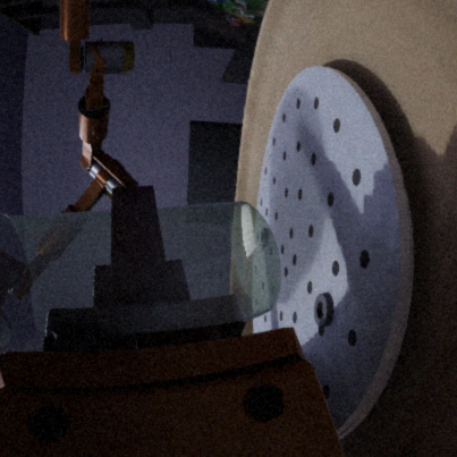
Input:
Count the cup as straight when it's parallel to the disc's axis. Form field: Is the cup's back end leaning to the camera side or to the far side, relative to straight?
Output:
The back end leans 14° to the camera side.
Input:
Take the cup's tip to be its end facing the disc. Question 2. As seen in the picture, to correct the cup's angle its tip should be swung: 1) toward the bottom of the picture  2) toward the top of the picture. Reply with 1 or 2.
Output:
1
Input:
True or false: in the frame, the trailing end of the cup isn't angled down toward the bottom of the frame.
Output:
False
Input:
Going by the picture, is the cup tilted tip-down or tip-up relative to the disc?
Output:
tip-up
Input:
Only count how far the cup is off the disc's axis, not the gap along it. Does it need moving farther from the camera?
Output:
No.
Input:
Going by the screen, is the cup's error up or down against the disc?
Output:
The error is down on the screen.
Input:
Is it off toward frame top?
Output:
No
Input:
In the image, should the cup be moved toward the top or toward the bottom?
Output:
Top
